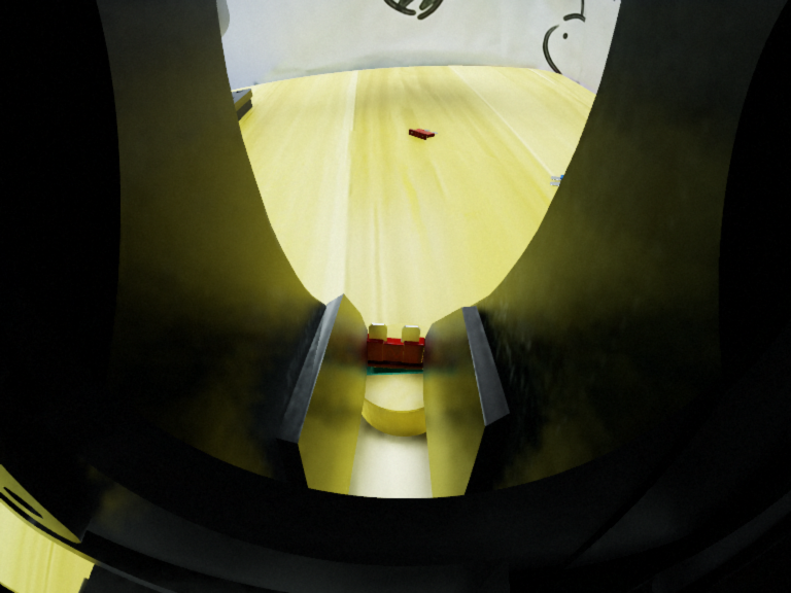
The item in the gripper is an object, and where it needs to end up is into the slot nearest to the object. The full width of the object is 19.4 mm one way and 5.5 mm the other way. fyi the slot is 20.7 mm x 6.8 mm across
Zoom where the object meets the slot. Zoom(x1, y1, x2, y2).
zoom(340, 260, 500, 420)
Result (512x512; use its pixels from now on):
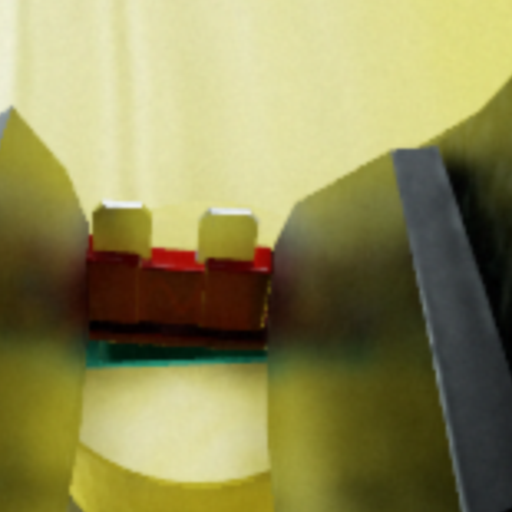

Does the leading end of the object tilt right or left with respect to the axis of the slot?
left

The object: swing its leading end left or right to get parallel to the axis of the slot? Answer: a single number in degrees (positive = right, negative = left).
+5

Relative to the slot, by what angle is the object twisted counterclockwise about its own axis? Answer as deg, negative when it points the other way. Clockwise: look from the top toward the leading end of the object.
-4

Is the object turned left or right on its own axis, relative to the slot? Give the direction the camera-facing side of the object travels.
left

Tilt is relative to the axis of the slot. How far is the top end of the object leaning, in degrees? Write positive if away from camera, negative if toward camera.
-4°

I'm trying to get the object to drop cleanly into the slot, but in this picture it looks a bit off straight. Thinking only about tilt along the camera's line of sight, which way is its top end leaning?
Toward the camera

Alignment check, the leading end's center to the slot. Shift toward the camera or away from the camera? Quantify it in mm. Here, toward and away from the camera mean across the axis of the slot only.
0.1 mm away

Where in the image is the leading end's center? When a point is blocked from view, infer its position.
[169, 323]

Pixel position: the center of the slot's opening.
[202, 330]

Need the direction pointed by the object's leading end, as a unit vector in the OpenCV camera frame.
[-0.04, 0.65, 0.76]

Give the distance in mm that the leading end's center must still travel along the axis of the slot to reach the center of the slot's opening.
1.9 mm

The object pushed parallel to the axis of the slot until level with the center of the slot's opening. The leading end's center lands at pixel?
[170, 333]

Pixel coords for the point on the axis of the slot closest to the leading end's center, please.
[202, 320]

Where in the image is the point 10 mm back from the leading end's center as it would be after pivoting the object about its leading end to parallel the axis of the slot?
[163, 261]

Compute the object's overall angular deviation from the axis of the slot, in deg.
6
